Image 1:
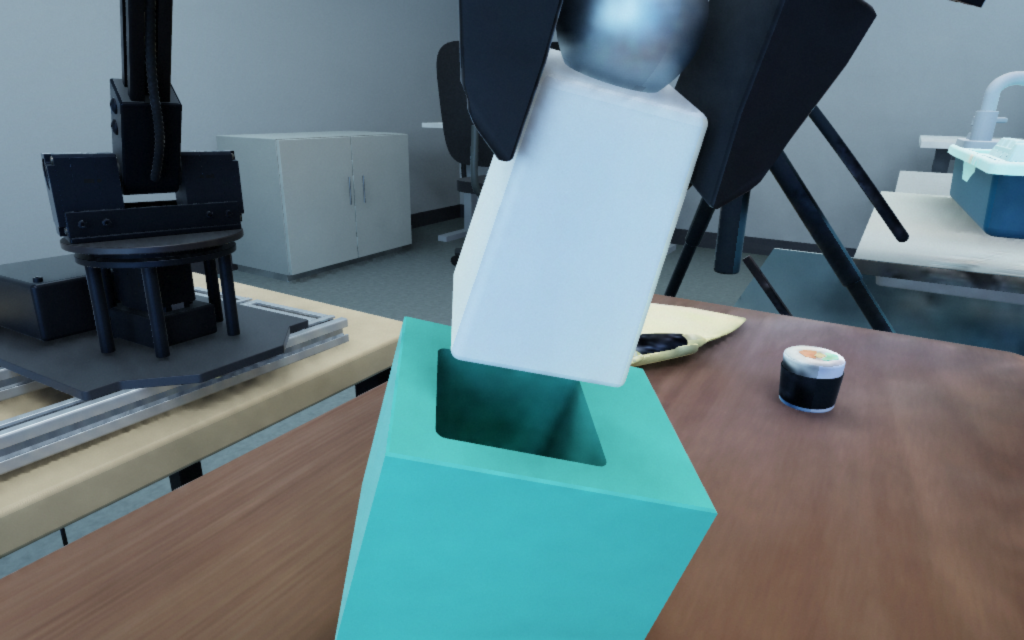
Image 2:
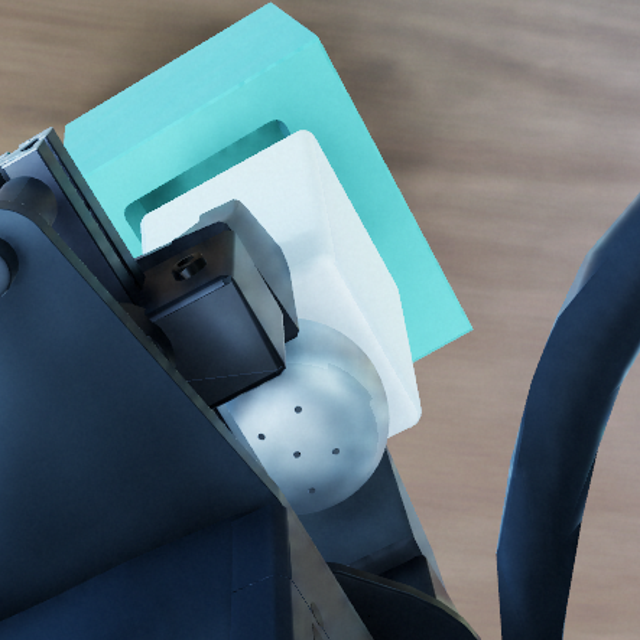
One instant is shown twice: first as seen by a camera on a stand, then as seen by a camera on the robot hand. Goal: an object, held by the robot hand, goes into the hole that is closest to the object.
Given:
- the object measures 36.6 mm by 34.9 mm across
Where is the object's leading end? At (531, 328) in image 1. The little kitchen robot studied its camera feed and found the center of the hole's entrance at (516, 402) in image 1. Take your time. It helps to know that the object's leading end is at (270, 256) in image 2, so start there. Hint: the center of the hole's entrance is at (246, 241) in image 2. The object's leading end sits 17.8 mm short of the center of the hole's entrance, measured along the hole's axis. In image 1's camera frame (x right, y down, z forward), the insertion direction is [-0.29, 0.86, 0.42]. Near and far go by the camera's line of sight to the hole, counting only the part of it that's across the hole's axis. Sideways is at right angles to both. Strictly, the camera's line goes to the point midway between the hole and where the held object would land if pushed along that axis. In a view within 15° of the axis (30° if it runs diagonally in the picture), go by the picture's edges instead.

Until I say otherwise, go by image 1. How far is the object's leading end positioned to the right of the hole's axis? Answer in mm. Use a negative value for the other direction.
-2.4

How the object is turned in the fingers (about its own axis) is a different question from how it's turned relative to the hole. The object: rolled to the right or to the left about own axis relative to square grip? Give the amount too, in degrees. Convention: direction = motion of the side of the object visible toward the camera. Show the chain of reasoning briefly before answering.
Across its leading end, its midline runs from (450, 313) to (608, 343)
Square in the fingers, that would run from (450, 313) to (608, 343)
So it's rolled about 0°
So: 0 degrees

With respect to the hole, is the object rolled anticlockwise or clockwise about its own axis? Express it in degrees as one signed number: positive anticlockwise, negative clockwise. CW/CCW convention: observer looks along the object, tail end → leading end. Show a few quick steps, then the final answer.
Across its leading end, its midline runs from (450, 313) to (608, 343)
Matched to the hole, that would run from (450, 313) to (608, 343)
So it's rolled about 0°
So: 0

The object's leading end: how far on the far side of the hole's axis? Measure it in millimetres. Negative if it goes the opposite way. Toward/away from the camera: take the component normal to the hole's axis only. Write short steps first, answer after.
Image 1: leading end at (531, 328), hole at (516, 402)
Image 2: leading end at (270, 256), hole at (246, 241)
Let g be the gap along the axis, d the offset away from image 1's camera, and s the offset to the right in image 1
s ≈ -2.4 mm
In image 1 it looks 16.5 mm out along the axis: 0.85 g + 0.53 d = 16.5
In image 2 it looks 3.0 mm across the axis (right is positive): 0.99 d - 0.15 s = 3.0
Solving: g = 17.7 mm, d = 2.7 mm
So: 2.7

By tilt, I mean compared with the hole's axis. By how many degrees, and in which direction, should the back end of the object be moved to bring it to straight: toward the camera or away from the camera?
6°, away from the camera

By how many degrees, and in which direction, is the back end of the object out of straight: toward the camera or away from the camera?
6°, toward the camera

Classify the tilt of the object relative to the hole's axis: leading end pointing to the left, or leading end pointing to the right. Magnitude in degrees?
1 degree right
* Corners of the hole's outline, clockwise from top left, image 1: (437, 346), (578, 376), (608, 468), (435, 436)
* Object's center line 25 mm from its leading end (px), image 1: (565, 228)
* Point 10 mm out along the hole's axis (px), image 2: (253, 258)
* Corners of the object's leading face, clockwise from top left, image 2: (136, 218), (307, 123), (401, 293), (235, 377)
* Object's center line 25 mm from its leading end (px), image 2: (276, 307)
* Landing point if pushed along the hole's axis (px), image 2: (256, 227)
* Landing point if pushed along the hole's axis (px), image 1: (508, 393)
